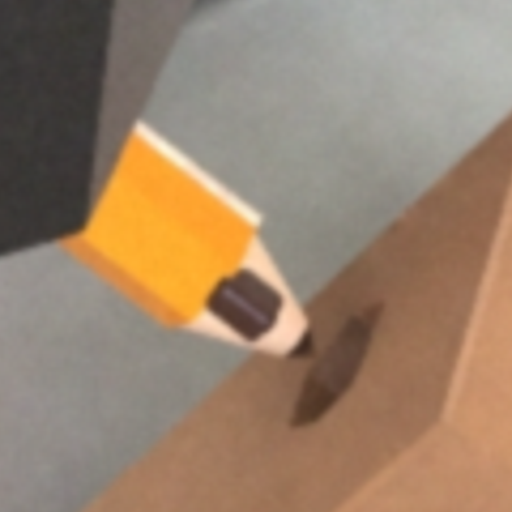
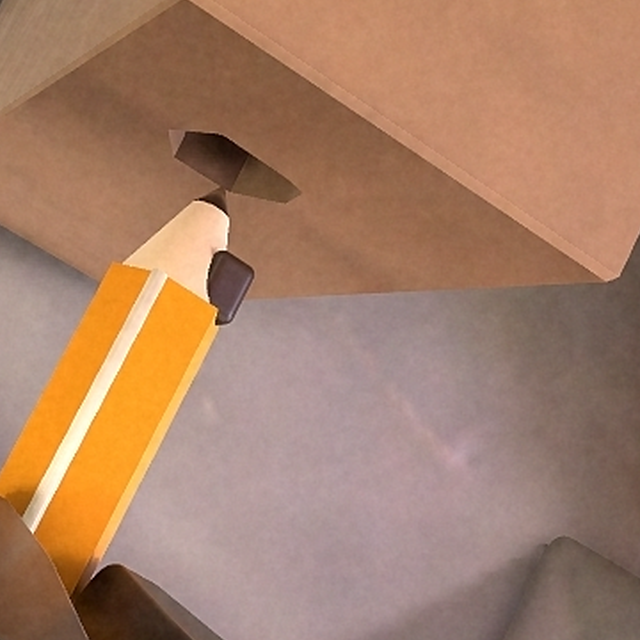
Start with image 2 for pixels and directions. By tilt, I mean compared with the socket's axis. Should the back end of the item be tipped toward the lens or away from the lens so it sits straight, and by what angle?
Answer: Away from the lens, 4°
